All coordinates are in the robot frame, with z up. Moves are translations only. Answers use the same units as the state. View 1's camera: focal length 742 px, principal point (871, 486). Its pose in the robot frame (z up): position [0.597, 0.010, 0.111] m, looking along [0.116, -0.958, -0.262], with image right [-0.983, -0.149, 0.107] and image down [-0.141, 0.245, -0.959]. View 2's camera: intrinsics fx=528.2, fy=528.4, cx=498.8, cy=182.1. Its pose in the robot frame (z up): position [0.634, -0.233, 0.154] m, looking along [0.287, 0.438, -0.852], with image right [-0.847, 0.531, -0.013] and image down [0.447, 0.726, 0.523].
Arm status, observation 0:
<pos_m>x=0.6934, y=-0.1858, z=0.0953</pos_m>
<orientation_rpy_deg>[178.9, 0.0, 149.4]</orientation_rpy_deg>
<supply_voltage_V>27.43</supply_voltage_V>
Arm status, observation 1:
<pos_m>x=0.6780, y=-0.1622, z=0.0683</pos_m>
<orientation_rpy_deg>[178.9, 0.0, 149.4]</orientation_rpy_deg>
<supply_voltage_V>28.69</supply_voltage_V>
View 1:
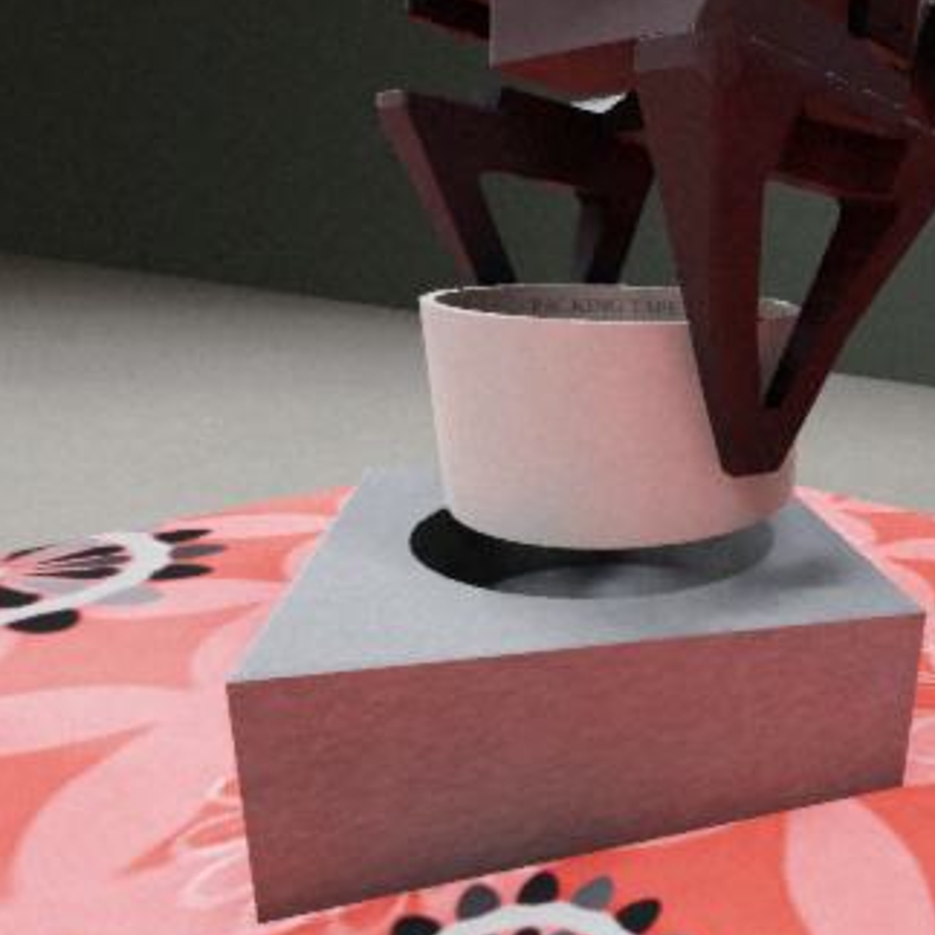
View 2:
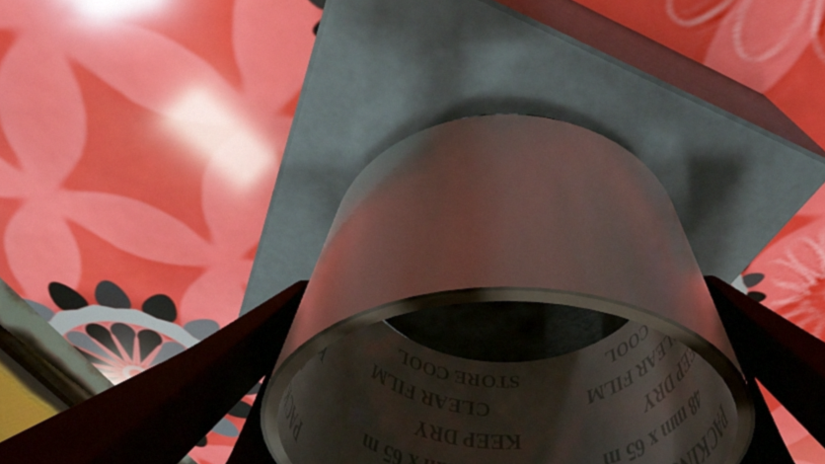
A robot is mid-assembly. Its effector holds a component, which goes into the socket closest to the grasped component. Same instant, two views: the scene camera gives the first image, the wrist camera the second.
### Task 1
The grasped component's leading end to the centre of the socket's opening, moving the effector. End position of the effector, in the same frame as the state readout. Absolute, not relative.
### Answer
x=0.6817, y=-0.1562, z=0.0574
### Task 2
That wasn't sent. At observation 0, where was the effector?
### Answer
x=0.6934, y=-0.1858, z=0.0953
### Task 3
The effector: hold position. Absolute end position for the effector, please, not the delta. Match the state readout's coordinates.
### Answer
x=0.6780, y=-0.1622, z=0.0683
